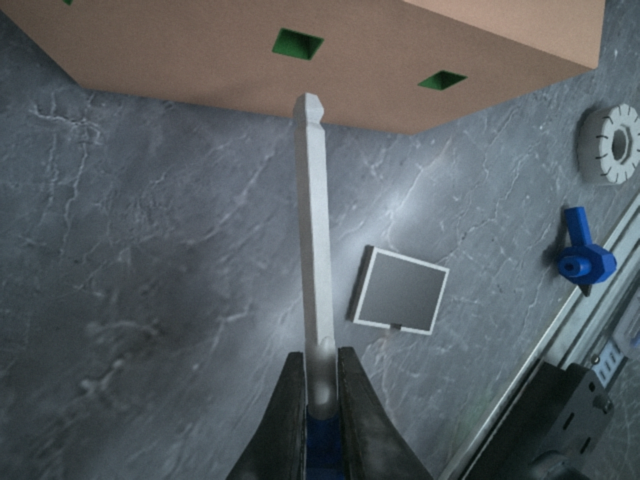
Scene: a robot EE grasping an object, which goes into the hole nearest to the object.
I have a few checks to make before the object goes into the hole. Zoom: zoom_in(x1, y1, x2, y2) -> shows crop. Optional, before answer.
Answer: zoom_in(210, 0, 470, 260)
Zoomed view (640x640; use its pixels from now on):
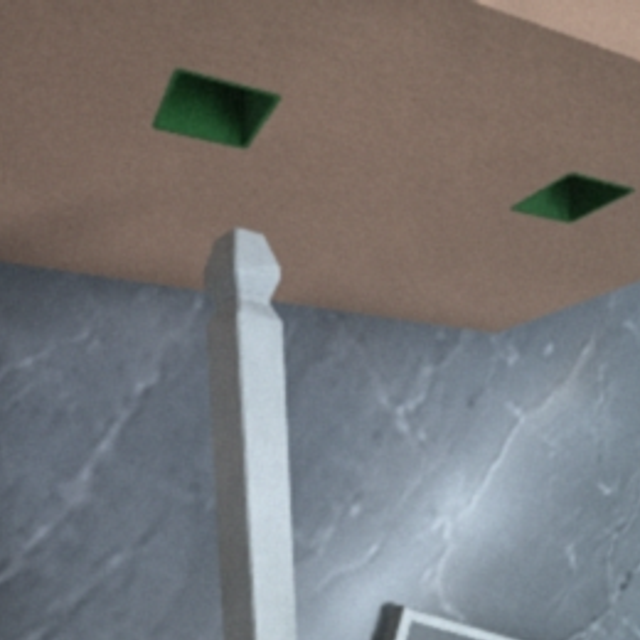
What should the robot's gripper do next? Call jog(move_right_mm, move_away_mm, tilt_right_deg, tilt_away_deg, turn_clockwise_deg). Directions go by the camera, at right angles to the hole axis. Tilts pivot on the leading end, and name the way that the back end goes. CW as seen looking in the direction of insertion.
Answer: jog(-3.1, -4.5, -4, 1, -18)
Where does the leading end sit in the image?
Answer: (239, 236)
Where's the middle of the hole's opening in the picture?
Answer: (214, 112)
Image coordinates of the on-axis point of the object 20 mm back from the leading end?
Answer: (247, 402)
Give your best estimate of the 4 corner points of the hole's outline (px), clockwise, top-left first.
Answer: (179, 71), (276, 97), (243, 146), (156, 126)
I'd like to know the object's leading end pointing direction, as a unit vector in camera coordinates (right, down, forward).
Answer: [-0.05, -0.99, -0.10]
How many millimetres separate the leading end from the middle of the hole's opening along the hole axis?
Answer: 11.5 mm
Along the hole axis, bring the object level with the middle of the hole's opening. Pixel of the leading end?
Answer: (240, 136)
